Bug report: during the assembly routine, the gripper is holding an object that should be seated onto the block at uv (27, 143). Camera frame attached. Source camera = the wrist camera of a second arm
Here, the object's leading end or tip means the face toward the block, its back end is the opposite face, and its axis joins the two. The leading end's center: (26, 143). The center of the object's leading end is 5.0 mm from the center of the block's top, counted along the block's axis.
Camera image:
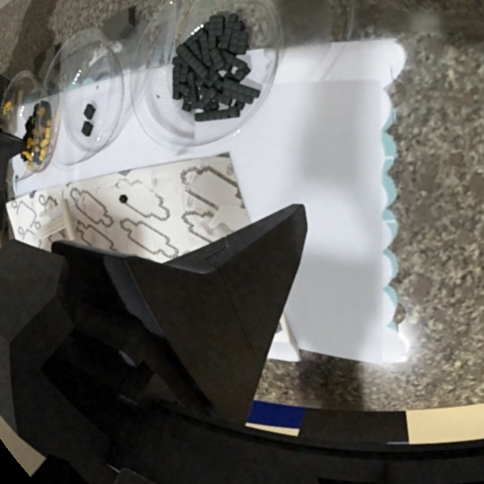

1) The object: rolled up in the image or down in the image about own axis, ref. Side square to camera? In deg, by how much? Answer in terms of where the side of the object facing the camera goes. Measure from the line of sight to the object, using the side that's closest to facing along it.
Hard to tell from this view: probably between 9 deg up and 21 deg down. I'd look again from closer, or from another side.
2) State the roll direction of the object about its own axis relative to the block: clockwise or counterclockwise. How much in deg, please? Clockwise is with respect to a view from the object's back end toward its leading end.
Hard to tell from this view: somewhere between 8 deg counterclockwise and 39 deg counterclockwise. A closer look or another angle would help.
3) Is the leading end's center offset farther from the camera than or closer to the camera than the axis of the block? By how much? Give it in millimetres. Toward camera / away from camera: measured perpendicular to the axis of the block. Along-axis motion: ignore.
Hard to tell from this view: probably between 10 mm closer and 7 mm farther. A closer look or another angle would help.
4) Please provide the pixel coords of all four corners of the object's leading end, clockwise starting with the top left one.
(25, 135), (28, 136), (27, 151), (25, 151)
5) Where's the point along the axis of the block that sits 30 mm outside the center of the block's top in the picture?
(13, 142)
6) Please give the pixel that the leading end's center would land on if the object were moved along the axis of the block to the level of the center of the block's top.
(28, 143)
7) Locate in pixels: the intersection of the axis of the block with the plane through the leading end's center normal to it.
(25, 142)
